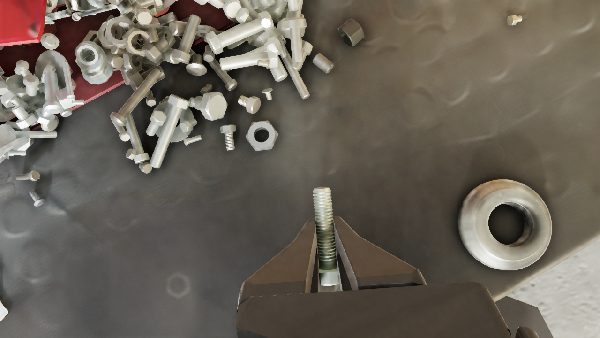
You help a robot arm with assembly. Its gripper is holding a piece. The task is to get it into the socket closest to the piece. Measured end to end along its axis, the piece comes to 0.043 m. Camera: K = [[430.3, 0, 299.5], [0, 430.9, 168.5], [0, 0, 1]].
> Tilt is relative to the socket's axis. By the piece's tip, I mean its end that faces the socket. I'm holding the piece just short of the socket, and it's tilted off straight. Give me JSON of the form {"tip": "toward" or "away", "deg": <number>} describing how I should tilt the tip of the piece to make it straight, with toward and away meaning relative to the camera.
{"tip": "away", "deg": 16.6}
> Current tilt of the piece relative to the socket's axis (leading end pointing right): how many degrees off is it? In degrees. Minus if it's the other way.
+0.5
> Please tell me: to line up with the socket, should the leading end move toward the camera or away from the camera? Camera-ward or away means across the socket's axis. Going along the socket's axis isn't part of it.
Away
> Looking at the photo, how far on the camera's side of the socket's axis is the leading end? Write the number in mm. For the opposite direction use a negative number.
+3.6
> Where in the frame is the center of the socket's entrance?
[325, 281]
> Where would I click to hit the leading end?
[329, 280]
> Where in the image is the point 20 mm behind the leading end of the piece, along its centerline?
[325, 238]
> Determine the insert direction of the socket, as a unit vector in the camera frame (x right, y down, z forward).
[0.09, 0.93, 0.36]
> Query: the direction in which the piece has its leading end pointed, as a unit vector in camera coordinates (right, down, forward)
[0.09, 0.99, 0.07]
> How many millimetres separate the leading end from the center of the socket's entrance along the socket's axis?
2.8 mm
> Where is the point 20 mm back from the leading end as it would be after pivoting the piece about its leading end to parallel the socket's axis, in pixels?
[326, 242]
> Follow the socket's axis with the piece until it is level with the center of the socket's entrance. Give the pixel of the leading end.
[329, 286]
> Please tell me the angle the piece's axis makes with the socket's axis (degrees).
16.6
